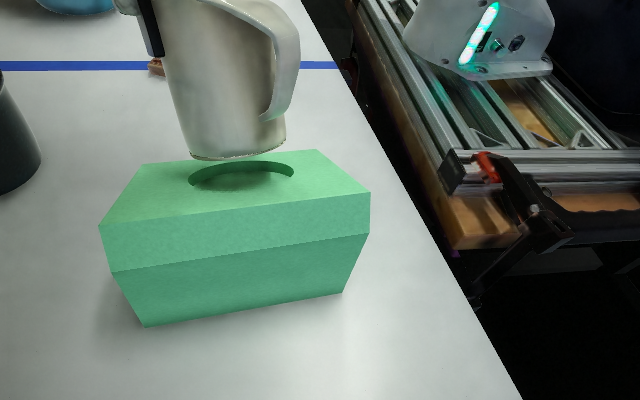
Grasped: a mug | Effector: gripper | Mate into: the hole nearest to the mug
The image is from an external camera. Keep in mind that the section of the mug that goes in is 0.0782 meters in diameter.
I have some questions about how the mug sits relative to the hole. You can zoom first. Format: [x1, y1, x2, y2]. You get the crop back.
[70, 0, 370, 300]
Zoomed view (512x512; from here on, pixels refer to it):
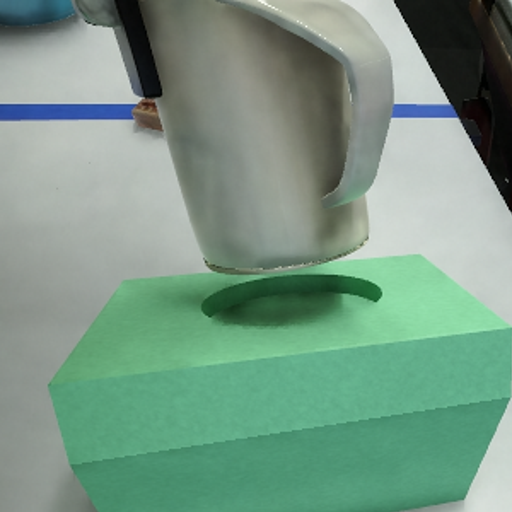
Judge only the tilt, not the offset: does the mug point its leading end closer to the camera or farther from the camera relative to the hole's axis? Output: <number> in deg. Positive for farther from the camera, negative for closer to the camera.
2
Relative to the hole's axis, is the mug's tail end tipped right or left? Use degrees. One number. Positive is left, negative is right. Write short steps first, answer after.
Leading end at (288, 248)
50 mm back along its center line: (265, 137)
If it were straight, that would be at (276, 136)
The difference has a component of 11.2 px left
At about 2.34 px/mm, that's 11.2 / 2.34 = 4.8 mm
Its tail end leans asin(4.8 / 50) = 6° that way, so its leading end points right
Answer: 6
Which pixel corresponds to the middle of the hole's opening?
(293, 296)
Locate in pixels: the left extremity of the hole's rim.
(201, 304)
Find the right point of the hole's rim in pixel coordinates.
(381, 288)
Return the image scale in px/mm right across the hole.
2.2
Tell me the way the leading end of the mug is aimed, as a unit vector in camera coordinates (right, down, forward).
[0.11, 0.90, 0.42]
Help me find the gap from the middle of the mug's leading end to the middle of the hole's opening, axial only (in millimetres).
21.3
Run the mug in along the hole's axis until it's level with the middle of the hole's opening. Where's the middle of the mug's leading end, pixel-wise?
(293, 292)
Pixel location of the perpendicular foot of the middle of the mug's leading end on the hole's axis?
(289, 251)
